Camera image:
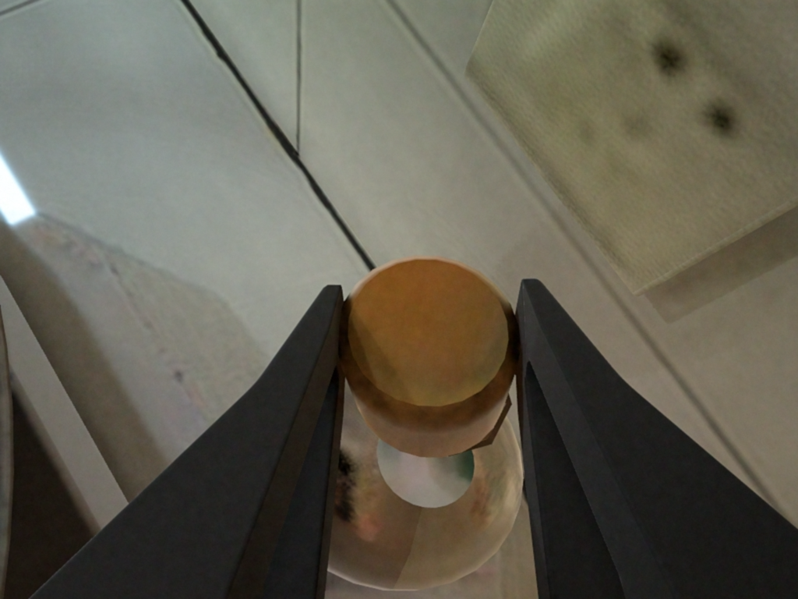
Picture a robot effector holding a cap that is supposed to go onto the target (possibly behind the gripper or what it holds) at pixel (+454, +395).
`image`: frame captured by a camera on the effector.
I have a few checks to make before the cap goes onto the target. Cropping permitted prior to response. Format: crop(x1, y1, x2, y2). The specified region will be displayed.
crop(210, 240, 530, 560)
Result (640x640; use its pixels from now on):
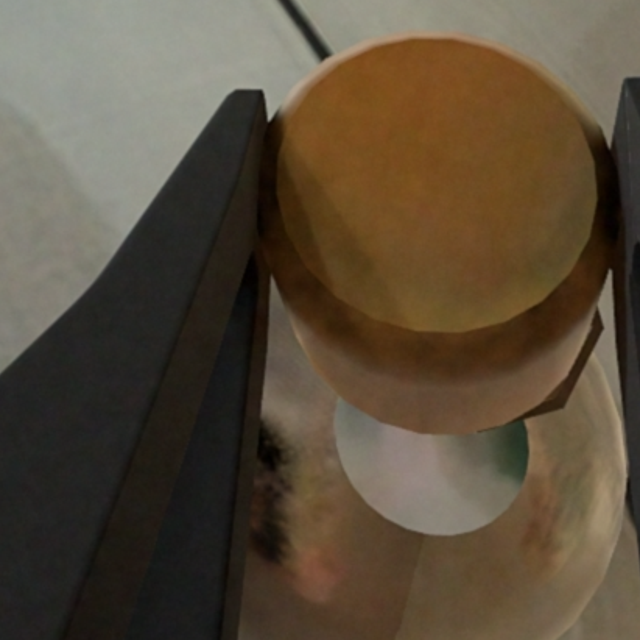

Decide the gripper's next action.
Swing the cap's rear end 9° to the right and 11° toward the bottom of the picture, pivoting on its leading end. Move the cap 8.7 mm to the right and 1.7 mm toward the bottom of the picture. Then push it straight on.

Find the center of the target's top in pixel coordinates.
[489, 309]

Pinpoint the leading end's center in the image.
[438, 281]

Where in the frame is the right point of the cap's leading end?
[592, 276]

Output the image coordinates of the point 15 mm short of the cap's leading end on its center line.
[445, 232]

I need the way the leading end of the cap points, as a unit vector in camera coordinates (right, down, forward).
[0.00, 0.44, 0.90]

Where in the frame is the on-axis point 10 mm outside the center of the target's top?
[511, 299]

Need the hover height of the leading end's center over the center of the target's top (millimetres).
11.4

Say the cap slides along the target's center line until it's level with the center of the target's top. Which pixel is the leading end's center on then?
[418, 294]
